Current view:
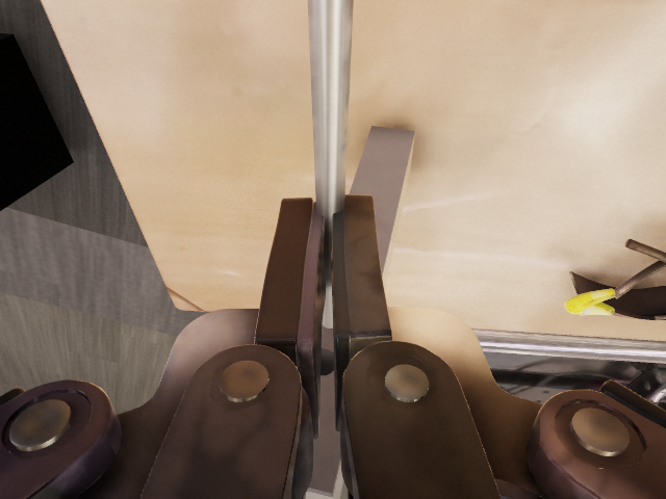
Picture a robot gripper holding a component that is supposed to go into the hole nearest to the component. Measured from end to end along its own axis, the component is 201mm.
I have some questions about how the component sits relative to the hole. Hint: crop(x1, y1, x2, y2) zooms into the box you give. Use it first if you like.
crop(260, 250, 400, 390)
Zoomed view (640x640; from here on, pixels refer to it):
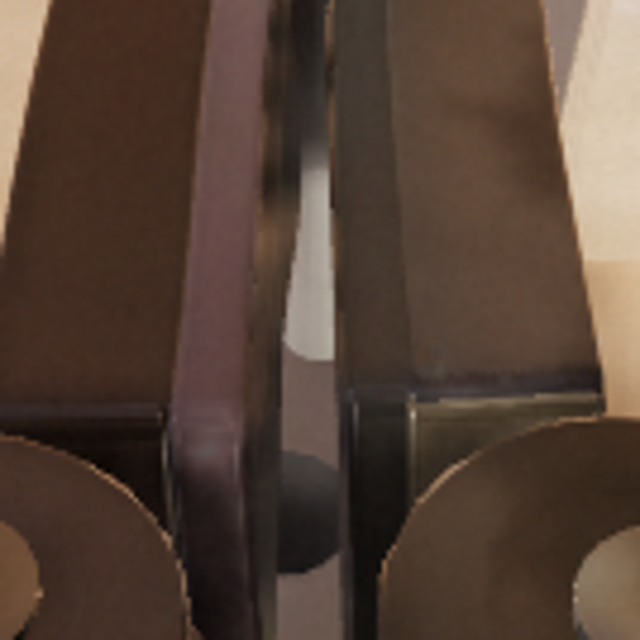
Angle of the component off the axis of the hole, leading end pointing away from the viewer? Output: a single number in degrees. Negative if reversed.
3
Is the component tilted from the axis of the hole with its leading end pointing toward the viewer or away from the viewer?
Away
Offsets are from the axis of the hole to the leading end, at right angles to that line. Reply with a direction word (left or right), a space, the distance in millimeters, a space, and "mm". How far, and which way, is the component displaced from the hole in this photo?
right 2.8 mm
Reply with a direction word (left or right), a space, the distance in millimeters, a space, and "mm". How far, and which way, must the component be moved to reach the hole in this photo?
left 2.8 mm
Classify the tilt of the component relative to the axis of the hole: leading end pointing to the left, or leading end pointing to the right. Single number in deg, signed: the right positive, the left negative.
0
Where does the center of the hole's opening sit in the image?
(283, 511)
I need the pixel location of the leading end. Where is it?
(321, 327)
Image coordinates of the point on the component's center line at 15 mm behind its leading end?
(314, 168)
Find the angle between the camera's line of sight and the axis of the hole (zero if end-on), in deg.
28
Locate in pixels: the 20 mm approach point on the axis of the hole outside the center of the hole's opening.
(267, 325)
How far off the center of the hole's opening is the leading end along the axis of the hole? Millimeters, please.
19.6 mm
